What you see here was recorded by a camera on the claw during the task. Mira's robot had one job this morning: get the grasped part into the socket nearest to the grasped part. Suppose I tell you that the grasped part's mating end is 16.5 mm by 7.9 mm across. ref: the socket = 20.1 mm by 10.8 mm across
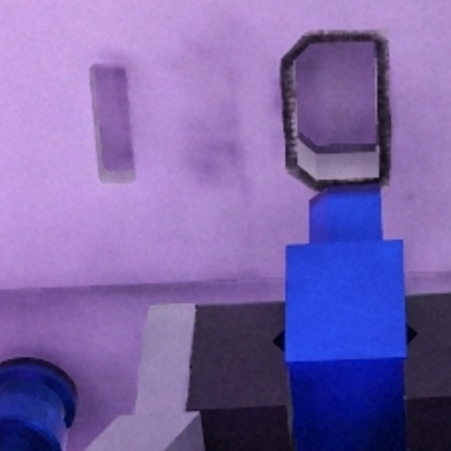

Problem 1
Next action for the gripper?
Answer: Tilt the grasped part's back end 18 degrees closer to the camera, pivoting on its leading end. Then push it straight in.
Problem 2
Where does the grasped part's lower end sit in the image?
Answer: (346, 236)
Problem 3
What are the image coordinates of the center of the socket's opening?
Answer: (336, 113)
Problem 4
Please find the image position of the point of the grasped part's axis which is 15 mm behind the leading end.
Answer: (349, 340)
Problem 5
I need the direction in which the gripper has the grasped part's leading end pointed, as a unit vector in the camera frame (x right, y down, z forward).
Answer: [-0.05, -0.65, 0.76]
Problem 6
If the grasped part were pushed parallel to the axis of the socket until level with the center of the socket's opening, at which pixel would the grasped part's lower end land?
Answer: (341, 114)
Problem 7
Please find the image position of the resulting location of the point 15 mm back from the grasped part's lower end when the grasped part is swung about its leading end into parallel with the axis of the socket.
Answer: (349, 305)
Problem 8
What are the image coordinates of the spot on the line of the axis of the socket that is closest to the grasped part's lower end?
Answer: (340, 234)
